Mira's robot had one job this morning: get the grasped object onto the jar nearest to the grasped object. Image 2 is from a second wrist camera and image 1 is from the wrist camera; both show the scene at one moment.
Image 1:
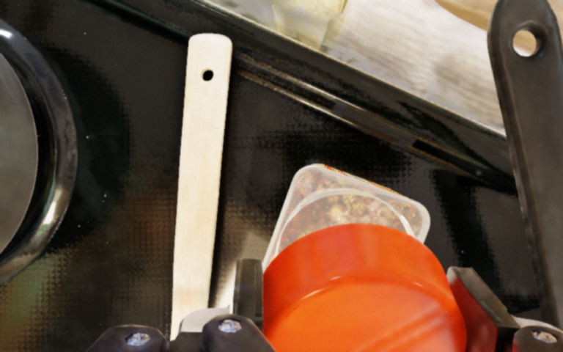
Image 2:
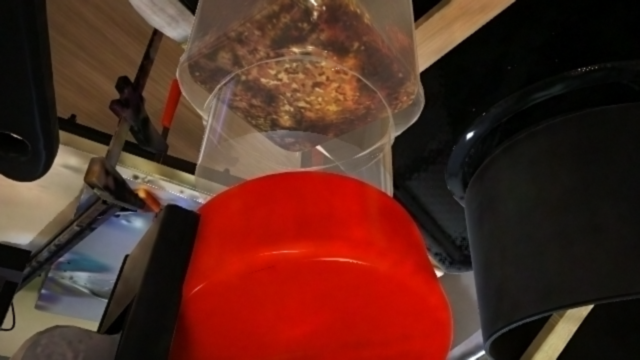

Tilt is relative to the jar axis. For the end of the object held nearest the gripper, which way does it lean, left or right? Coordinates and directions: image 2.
right

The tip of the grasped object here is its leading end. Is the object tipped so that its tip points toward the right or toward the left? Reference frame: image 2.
Its tip points toward the left.

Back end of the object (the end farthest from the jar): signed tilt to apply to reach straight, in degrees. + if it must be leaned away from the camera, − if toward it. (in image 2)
25°

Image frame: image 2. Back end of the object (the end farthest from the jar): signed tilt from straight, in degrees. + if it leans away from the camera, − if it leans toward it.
-25°

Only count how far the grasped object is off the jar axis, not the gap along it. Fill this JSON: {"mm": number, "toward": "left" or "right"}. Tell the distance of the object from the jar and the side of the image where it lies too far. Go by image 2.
{"mm": 2.7, "toward": "right"}

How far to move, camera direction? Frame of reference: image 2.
4.7 mm away from the camera.

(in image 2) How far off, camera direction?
4.7 mm too close to the camera.
